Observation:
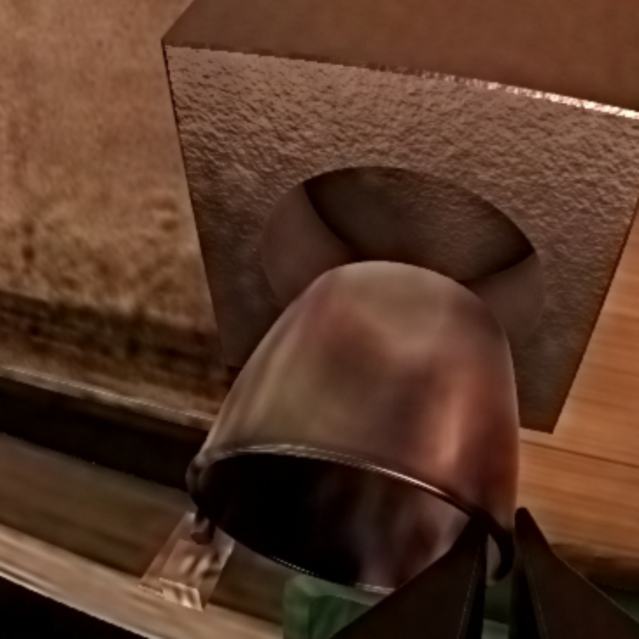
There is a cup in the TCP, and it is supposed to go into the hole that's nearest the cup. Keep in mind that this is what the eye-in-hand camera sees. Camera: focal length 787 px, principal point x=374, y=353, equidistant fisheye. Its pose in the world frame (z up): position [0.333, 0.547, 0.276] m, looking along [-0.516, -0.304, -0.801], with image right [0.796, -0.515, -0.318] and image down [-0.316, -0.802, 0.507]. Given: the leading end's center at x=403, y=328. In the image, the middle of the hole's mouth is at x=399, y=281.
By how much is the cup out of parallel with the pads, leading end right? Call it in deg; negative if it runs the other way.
+7

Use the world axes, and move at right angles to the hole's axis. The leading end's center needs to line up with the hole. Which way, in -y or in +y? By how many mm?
+y, 10.0 mm

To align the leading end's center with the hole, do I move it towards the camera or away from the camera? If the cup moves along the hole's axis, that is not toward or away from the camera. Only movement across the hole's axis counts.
Towards

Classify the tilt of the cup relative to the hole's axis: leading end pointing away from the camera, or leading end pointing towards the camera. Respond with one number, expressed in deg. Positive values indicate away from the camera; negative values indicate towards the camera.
-1

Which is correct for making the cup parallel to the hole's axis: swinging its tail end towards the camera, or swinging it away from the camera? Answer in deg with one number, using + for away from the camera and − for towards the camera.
-1

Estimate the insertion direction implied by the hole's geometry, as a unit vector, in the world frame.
[0.14, 0.33, -0.93]

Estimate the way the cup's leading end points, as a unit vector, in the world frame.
[0.15, 0.34, -0.93]

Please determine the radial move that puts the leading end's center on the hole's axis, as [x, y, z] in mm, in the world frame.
[5.2, 10.0, 4.3]

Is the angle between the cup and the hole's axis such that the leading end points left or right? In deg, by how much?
0°
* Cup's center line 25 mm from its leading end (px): x=380, y=411
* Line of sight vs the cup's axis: 54°
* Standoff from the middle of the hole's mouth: 5.1 mm
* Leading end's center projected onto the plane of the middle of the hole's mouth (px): x=407, y=313
